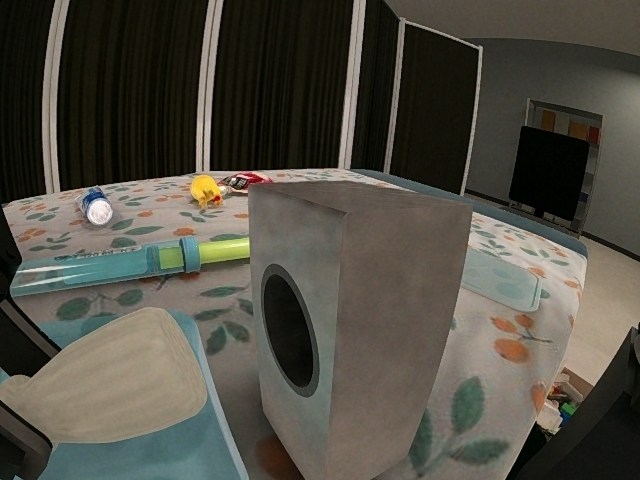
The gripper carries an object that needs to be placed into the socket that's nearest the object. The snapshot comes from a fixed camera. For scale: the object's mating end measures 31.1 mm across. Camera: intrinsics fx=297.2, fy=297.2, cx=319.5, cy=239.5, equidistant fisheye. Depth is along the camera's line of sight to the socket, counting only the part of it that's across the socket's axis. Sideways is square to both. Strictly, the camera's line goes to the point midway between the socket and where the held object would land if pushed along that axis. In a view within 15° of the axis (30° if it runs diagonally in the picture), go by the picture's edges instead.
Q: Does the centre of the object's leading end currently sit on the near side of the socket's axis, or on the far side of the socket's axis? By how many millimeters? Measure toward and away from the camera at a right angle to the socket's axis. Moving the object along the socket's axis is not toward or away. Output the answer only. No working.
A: 0.2 mm to the far side

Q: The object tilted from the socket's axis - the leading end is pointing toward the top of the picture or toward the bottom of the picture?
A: up

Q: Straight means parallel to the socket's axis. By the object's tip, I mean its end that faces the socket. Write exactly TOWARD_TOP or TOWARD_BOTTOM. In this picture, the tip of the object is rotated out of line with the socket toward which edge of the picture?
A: TOWARD_TOP

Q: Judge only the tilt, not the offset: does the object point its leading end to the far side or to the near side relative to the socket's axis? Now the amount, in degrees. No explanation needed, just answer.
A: 14° to the near side

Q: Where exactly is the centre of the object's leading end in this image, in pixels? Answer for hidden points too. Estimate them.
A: (184,355)

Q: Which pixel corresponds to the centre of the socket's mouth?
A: (284,332)

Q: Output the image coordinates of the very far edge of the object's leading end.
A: (194,351)

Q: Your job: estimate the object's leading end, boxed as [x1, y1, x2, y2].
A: [157, 305, 209, 405]

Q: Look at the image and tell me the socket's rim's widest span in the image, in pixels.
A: 117

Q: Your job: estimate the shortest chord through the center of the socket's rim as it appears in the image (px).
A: 40

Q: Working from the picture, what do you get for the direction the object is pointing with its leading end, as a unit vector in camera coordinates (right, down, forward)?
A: [0.86, -0.38, 0.33]

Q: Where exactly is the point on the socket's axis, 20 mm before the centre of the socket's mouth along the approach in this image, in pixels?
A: (215,348)

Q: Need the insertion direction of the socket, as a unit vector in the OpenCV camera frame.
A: [0.86, -0.11, 0.49]

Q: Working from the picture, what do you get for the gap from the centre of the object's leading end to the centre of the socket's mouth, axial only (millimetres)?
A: 28.5

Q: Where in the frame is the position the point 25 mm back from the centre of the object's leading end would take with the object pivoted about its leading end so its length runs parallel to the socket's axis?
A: (94,369)

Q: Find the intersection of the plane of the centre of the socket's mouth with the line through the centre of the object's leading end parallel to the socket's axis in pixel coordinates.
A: (284,333)

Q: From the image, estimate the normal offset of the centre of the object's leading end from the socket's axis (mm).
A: 0.3
